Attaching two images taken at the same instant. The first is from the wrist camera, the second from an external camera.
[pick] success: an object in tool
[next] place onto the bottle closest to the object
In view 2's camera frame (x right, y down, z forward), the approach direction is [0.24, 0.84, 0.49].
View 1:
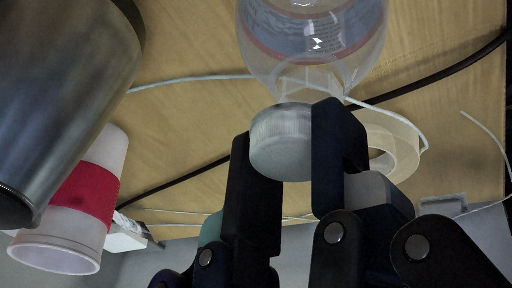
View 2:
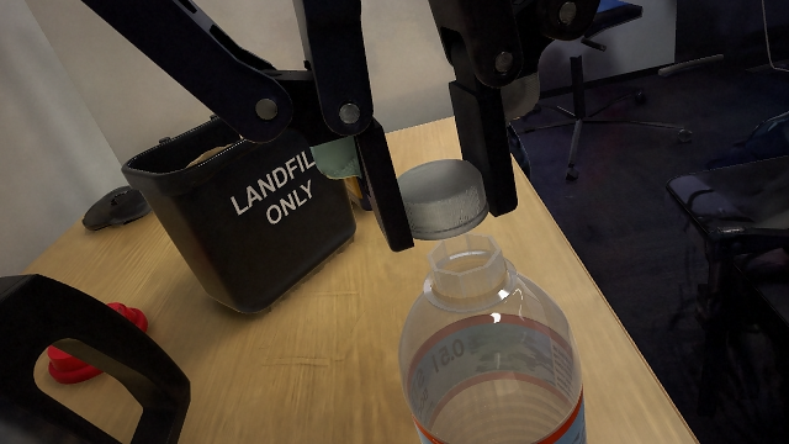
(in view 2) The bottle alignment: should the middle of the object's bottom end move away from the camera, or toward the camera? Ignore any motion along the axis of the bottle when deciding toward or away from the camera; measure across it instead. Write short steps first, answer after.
View 2: leading end at (442, 213), bottle at (463, 252)
View 1: leading end at (293, 130), bottle at (309, 108)
Let g be the gap along the axis, d the offset away from view 2's camera, and s the offset to the right in view 2
s ≈ -3.7 mm
In view 2 it looks 12.9 mm out along the axis: 0.82 g + 0.57 d + 0.01 s = 12.9
In view 1 it looks 7.3 mm out along the axis: 0.76 g - 0.62 d - 0.21 s = 7.3
Solving: g = 12.5 mm, d = 4.8 mm
Answer: Toward
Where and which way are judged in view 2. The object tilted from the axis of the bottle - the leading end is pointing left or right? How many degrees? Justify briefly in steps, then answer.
Leading end at (442, 213)
10 mm back along its center line: (436, 185)
If it were straight, that would be at (435, 185)
The difference has a component of 0.2 px right
At about 3.35 px/mm, that's 0.2 / 3.35 = 0.1 mm
Its back end leans asin(0.1 / 10) = 1° that way, so its leading end points left
Answer: Left, 1°
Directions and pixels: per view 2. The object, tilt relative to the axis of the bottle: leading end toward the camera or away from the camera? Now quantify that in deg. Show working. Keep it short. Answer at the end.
Leading end at (442, 213)
10 mm back along its center line: (436, 185)
If it were straight, that would be at (435, 185)
The difference has a component of 0.3 px toward the camera
At about 1.48 px/mm, that's 0.3 / 1.48 = 0.2 mm
Its back end leans asin(0.2 / 10) = 1° that way, so its leading end points away from the camera
Answer: Away, 1°
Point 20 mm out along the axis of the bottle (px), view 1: (308, 155)
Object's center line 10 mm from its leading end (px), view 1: (293, 155)
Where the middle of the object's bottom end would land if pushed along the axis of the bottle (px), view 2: (450, 246)
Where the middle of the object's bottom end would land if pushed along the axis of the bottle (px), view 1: (294, 101)
